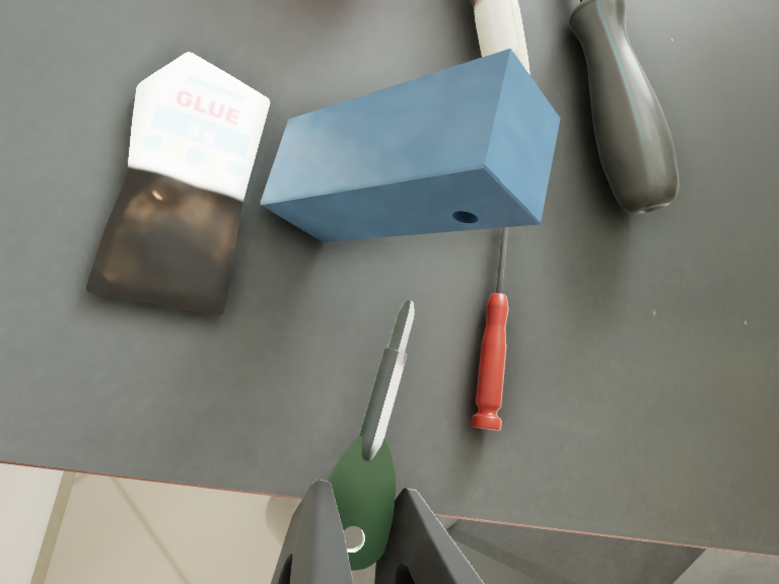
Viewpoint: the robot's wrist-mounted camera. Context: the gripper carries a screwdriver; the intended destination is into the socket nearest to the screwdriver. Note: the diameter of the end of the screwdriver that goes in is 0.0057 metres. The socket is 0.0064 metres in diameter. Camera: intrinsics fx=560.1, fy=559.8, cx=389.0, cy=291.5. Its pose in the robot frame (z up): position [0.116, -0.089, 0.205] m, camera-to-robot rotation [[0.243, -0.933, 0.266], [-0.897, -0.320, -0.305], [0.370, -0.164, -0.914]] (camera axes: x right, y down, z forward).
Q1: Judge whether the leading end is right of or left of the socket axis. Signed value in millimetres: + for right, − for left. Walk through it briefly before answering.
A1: Leading end at (409, 300), socket at (465, 217)
Gap along the axis ≈ 23.6 mm
Pushed straight in, it lands at (431, 212)
Its miss has a component of 33.7 px left
Scale that way ≈ 4.03 px/mm
Offset = 33.7 / 4.03 = 8.4 mm
=> -8.4
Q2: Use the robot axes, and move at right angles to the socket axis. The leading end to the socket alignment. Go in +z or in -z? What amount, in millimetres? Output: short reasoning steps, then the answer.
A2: Move right ≈ 8.4 mm, along [0.00, -0.92, 0.38]
Move away from the camera ≈ -1.6 mm, along [0.00, -0.38, -0.92]
z: 8.4 × 0.38 + -1.6 × -0.92 = 4.7 mm
=> +z, 4.7 mm
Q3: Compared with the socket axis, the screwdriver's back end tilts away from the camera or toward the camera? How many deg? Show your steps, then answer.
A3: Leading end at (409, 300)
50 mm back along its center line: (349, 513)
If it were straight, that would be at (355, 517)
The difference has a component of 1.9 px away from the camera
At about 0.58 px/mm, that's 1.9 / 0.58 = 3.3 mm
Its back end leans asin(3.3 / 50) = 4° that way, so its leading end points toward the camera
=> Away, 4°
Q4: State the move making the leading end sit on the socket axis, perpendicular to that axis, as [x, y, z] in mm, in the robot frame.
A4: [0.0, -7.1, 4.7]
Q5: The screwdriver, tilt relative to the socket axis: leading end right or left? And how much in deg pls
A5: Right, 2°
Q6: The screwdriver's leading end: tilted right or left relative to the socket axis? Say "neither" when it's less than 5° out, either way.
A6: neither
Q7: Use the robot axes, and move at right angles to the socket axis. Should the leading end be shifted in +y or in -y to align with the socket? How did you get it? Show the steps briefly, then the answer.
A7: Move right ≈ 8.4 mm, along [0.00, -0.92, 0.38]
Move away from the camera ≈ -1.6 mm, along [0.00, -0.38, -0.92]
y: 8.4 × -0.92 + -1.6 × -0.38 = -7.1 mm
=> -y
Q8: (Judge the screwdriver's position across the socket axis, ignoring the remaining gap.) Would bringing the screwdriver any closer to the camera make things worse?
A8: No
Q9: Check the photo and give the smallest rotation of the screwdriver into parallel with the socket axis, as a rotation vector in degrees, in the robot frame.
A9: [0, 4, 0]
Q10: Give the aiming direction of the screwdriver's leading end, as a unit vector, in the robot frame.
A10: [1.00, -0.01, 0.07]
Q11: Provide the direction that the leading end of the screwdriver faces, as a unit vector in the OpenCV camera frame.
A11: [0.28, -0.94, 0.20]
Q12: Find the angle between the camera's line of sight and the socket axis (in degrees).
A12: 65°
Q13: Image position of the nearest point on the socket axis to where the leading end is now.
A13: (444, 307)
